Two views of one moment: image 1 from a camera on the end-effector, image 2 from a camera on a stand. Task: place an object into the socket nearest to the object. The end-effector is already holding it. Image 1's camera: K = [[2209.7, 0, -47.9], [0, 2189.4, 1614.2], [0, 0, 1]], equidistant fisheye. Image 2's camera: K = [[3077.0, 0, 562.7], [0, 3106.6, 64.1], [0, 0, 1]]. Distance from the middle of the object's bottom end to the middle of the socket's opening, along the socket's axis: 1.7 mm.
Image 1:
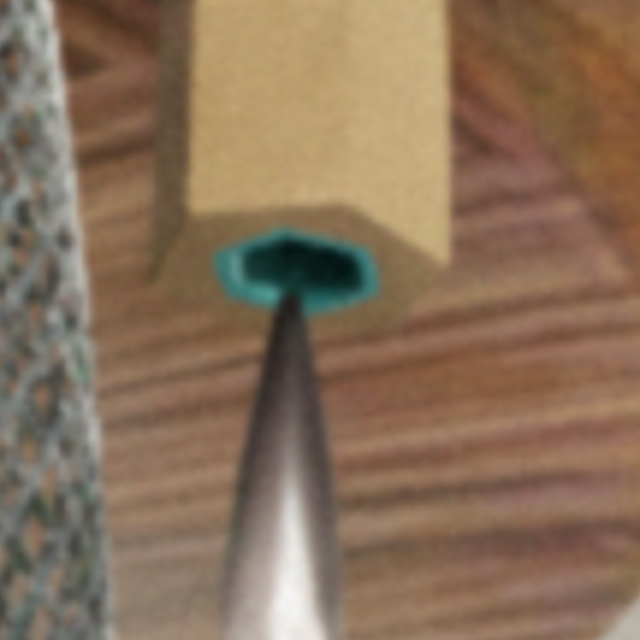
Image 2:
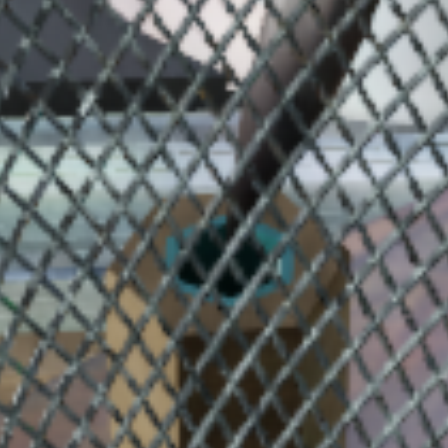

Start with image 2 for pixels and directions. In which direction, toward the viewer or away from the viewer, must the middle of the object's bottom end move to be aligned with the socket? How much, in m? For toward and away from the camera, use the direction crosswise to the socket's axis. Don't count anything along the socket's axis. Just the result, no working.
Away, 0.0003 m
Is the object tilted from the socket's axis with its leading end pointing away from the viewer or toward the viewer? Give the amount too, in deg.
Toward, 7°
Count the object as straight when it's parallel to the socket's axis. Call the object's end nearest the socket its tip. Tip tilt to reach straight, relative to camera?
7° away from the camera.
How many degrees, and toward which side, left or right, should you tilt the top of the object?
18 degrees, left
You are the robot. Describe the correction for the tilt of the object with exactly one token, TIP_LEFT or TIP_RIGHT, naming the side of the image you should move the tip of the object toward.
TIP_RIGHT
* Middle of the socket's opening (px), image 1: [297, 273]
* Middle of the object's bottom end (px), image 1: [290, 295]
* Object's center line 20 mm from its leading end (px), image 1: [282, 579]
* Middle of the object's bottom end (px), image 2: [232, 246]
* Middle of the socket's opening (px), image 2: [229, 259]
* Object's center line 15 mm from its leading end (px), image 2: [288, 94]
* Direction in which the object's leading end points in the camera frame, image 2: [-0.35, 0.83, 0.44]
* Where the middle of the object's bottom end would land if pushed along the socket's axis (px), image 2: [232, 262]
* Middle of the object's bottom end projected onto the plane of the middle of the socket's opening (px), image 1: [291, 274]
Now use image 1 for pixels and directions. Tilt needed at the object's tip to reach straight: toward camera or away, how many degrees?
Away, 19°
